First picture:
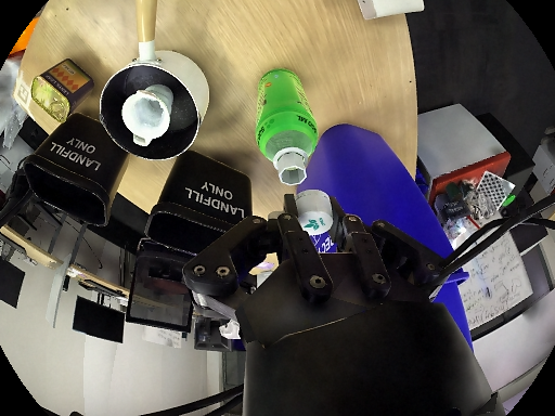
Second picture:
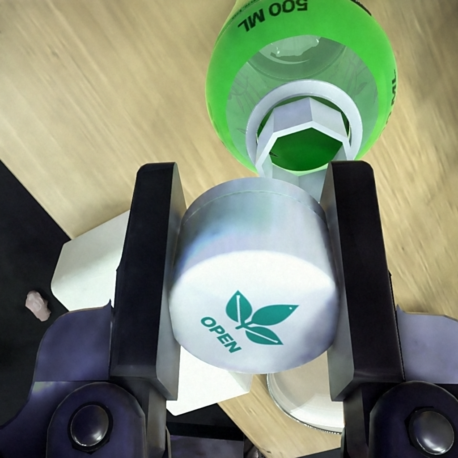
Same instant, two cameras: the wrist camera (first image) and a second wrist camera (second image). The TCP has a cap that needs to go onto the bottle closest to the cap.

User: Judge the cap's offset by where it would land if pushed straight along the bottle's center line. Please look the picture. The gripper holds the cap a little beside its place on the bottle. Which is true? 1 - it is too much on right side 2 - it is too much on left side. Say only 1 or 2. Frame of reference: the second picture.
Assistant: 2
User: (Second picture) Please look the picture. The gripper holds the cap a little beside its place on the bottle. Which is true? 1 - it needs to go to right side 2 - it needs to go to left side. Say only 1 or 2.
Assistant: 1
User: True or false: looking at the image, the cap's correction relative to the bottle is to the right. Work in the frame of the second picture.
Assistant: True
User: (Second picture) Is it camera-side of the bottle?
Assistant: No.
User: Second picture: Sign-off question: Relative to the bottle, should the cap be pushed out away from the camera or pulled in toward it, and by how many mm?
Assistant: In toward the camera, 0.6 mm
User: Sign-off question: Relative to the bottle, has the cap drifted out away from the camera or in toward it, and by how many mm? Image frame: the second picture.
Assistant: Out away from the camera, 0.6 mm
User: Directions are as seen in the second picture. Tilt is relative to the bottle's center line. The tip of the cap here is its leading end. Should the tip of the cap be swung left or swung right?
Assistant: It should be swung right.
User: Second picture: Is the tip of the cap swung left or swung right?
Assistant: It's swung left.
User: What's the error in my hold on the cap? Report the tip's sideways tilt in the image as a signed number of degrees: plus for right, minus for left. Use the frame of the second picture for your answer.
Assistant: -2.9°
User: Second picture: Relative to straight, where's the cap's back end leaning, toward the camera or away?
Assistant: It's leaning away from the camera.
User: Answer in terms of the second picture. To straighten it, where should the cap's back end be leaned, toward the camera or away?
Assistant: It should be leaned toward the camera.
